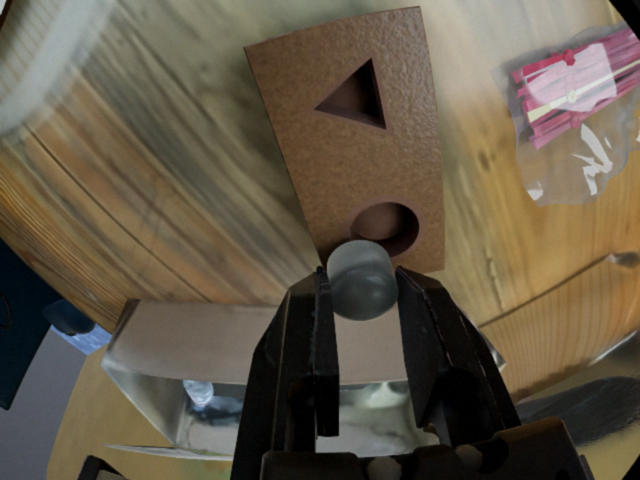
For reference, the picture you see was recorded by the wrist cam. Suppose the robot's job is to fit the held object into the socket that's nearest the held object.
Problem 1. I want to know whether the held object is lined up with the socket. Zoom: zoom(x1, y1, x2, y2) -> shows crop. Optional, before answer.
zoom(280, 150, 460, 330)
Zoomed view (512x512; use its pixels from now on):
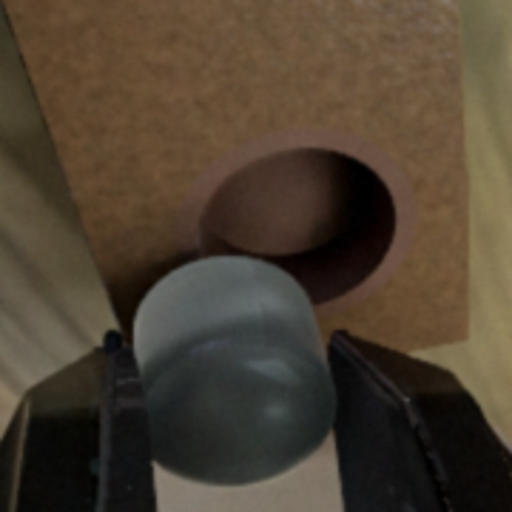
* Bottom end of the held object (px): [224, 330]
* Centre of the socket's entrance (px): [297, 233]
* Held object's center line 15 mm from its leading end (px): [235, 414]
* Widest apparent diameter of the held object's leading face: 181 px
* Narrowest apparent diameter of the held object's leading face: 144 px
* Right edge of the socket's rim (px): [396, 216]
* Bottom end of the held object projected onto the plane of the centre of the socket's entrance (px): [221, 309]
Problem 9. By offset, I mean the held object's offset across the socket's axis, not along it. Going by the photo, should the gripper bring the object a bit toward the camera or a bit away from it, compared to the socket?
A bit toward the camera, 10 mm.
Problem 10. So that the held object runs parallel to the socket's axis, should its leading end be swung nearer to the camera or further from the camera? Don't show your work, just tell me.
Nearer
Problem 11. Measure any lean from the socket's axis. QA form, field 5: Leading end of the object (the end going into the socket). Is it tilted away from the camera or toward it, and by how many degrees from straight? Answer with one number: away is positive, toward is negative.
7°
